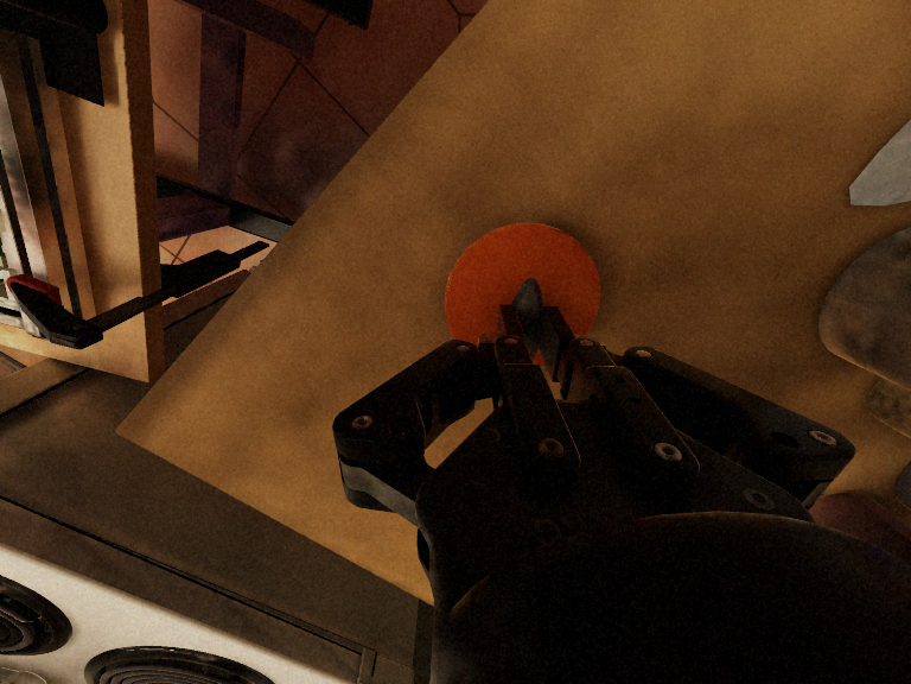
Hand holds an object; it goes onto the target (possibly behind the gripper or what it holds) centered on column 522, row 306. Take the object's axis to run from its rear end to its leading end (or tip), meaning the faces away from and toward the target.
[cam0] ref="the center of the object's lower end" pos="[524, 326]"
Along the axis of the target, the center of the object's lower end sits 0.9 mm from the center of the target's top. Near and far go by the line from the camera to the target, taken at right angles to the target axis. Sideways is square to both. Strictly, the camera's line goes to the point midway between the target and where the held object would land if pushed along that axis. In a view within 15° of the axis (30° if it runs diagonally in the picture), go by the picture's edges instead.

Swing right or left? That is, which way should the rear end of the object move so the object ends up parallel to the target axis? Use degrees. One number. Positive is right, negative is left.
-0.1

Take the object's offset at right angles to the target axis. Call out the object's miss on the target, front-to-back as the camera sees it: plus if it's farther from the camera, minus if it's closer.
+10.0 mm

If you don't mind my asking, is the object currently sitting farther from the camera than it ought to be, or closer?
farther

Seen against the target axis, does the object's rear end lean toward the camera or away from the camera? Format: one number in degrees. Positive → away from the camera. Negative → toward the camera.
-1.4
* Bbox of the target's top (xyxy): [444, 224, 601, 372]
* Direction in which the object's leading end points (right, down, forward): [0.02, -0.43, 0.90]
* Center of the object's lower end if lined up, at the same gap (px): [522, 307]
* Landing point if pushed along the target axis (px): [524, 325]
